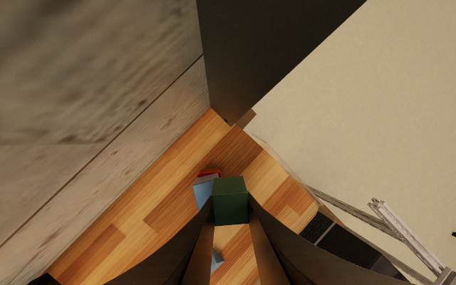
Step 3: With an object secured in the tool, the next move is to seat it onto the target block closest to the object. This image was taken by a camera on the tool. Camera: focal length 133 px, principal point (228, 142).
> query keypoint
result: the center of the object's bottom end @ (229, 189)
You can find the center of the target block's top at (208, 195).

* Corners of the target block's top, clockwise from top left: (191, 185), (218, 178), (224, 204), (197, 211)
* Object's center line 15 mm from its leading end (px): (230, 199)
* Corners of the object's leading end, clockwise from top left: (213, 177), (243, 175), (244, 201), (216, 203)
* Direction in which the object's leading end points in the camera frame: [-0.02, -0.22, 0.98]

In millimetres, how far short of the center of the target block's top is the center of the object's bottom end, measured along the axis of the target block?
Unclear from this far: roughly 4 to 21 mm. A closer look would help.
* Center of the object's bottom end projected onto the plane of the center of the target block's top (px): (228, 185)

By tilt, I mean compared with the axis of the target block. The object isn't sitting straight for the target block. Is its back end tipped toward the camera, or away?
Away

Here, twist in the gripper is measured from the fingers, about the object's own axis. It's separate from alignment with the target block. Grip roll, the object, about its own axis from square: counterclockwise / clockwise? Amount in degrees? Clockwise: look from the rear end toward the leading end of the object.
1° counterclockwise

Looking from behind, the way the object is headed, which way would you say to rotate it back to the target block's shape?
Counterclockwise.

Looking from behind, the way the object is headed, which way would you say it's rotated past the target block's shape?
Clockwise.

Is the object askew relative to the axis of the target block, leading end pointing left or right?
Right

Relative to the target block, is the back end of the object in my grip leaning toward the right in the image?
No

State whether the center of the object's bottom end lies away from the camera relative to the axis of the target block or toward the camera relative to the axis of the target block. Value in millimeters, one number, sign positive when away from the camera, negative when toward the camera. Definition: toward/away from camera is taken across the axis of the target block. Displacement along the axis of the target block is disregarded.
-8

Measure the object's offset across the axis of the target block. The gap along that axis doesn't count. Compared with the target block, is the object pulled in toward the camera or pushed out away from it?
Pulled in
